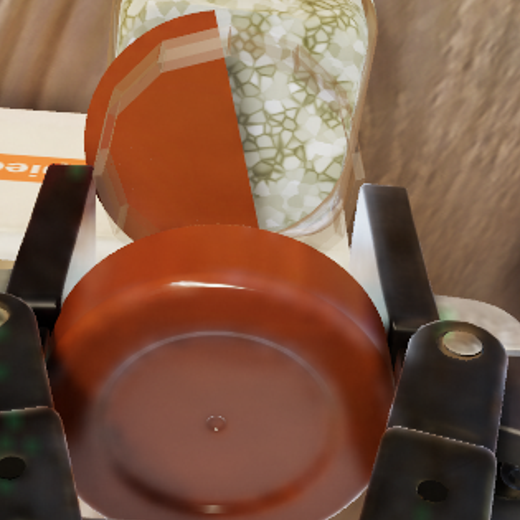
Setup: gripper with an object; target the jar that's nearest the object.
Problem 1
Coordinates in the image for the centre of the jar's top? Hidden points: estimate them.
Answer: (227, 177)
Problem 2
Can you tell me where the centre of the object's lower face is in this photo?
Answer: (218, 366)
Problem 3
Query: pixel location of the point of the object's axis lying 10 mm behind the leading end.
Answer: (216, 417)
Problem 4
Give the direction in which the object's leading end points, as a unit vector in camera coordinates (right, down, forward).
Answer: [0.00, -0.56, 0.83]
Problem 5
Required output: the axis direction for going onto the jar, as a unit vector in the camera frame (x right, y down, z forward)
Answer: [0.01, -0.50, 0.87]
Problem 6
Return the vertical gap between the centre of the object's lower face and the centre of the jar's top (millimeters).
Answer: 24.4
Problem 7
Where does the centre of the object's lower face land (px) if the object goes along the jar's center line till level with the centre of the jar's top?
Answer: (224, 271)
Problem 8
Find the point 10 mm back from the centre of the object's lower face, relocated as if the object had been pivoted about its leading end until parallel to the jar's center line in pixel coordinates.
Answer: (216, 413)
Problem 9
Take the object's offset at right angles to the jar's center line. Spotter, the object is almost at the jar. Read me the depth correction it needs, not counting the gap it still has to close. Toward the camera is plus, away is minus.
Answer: +15.6 mm
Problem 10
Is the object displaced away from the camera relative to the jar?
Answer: Yes
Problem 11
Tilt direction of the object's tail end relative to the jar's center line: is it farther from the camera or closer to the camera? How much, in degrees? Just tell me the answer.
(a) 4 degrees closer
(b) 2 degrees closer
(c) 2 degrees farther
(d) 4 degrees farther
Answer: d
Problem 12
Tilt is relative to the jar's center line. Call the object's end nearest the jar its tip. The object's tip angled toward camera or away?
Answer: toward
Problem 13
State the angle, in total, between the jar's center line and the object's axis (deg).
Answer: 4
